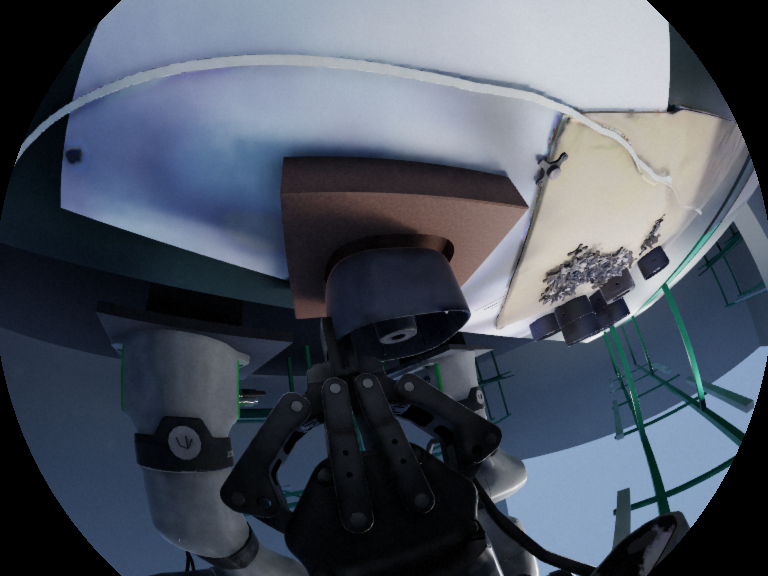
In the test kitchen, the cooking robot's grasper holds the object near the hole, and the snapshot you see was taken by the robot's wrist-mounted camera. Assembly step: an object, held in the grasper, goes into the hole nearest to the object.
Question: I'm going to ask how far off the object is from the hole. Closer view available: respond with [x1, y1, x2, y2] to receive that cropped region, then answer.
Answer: [300, 130, 530, 360]
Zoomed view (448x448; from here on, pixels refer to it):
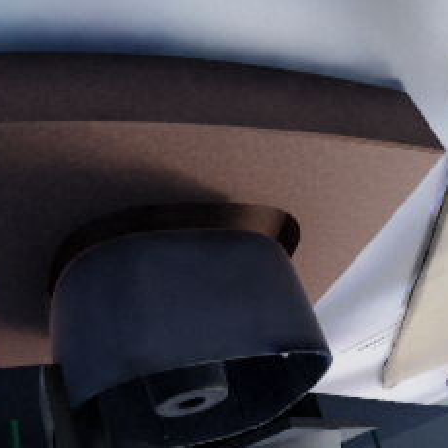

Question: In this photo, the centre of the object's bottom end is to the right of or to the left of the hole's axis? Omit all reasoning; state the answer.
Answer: Left

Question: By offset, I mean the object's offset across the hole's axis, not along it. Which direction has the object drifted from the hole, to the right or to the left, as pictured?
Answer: It has drifted to the left.

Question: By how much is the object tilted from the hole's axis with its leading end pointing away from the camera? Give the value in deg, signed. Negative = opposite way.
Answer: 1.3

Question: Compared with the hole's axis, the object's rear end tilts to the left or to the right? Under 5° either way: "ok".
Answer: ok

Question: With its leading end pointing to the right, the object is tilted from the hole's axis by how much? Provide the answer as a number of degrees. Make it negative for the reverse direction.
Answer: -1.5

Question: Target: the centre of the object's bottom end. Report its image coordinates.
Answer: (163, 295)

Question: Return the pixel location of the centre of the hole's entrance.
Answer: (171, 282)

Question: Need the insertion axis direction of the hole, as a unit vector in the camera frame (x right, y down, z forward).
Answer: [-0.20, -0.87, 0.45]

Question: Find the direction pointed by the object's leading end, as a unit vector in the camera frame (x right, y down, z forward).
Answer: [-0.22, -0.85, 0.47]

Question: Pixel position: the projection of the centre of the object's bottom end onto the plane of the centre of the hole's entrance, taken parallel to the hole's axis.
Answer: (160, 285)

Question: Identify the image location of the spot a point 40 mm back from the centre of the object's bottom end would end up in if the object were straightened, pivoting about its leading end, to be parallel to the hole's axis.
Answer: (188, 404)

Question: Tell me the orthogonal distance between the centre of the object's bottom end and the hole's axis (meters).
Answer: 0.0038 m
